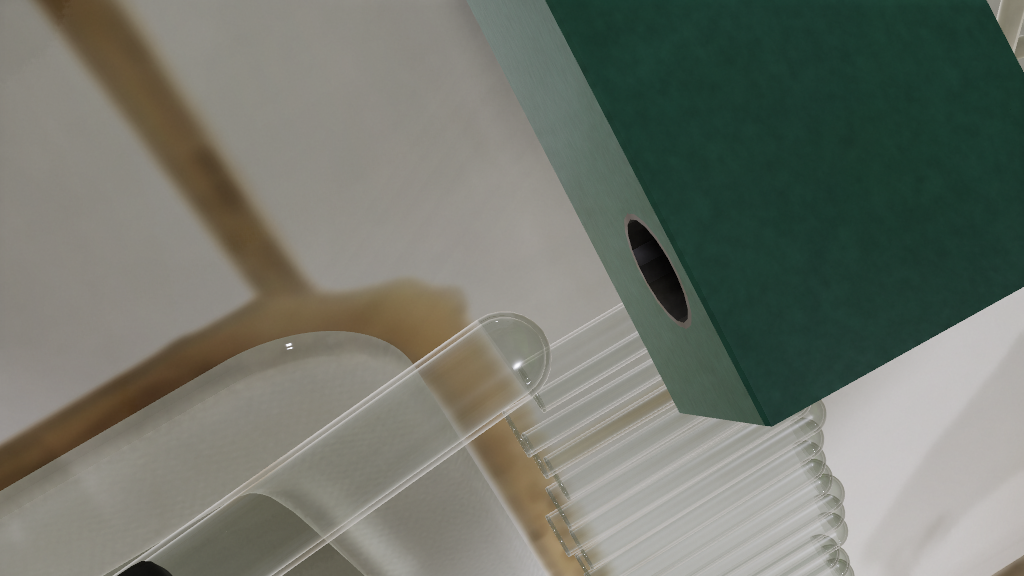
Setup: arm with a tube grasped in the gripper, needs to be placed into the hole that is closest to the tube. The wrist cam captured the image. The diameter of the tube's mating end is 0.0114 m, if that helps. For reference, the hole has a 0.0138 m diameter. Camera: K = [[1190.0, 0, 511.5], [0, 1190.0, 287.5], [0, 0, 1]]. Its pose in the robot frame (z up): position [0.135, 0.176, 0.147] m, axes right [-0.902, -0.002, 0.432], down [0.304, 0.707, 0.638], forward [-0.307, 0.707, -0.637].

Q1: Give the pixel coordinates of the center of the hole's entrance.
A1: (657, 271)

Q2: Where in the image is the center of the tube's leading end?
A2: (543, 331)

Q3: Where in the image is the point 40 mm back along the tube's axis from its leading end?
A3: (265, 527)

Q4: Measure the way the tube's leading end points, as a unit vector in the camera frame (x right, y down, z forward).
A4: [0.82, -0.57, 0.07]

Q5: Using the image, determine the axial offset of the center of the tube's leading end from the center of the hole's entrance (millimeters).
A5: 15.0 mm

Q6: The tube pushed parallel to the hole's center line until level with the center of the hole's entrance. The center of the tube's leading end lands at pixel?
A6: (651, 274)

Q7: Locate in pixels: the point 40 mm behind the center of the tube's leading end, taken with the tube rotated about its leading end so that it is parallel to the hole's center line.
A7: (238, 491)

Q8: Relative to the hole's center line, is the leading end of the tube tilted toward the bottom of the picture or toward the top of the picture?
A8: Up

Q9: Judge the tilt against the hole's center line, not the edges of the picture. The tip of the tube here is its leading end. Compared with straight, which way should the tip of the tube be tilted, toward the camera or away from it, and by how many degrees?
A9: Away from the camera, 4°

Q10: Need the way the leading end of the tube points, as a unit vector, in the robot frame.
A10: [-0.93, -0.36, -0.06]

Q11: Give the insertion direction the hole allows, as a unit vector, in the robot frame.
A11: [-0.97, -0.22, 0.00]

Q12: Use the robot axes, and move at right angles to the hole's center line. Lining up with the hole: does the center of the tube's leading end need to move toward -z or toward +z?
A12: +z

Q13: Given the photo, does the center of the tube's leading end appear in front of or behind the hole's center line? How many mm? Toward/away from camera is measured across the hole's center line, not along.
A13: Behind, 3.1 mm

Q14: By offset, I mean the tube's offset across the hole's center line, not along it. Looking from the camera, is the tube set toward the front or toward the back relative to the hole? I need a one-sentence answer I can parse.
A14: It is set toward the back.

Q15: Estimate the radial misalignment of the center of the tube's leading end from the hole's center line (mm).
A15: 3.1 mm
